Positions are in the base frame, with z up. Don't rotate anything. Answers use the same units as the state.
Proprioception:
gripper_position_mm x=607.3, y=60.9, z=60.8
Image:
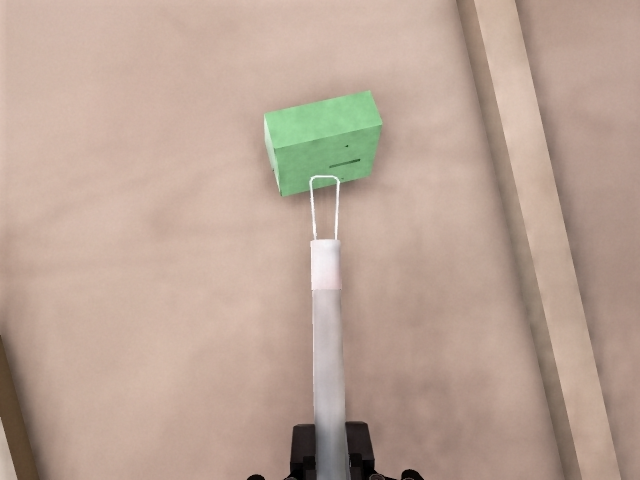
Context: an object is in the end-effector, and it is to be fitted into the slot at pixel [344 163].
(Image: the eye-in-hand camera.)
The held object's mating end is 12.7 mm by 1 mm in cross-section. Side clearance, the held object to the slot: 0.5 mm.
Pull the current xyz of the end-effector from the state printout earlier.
x=607.3, y=60.9, z=60.8
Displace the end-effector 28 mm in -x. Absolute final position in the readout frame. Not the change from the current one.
x=579.3, y=60.9, z=60.8
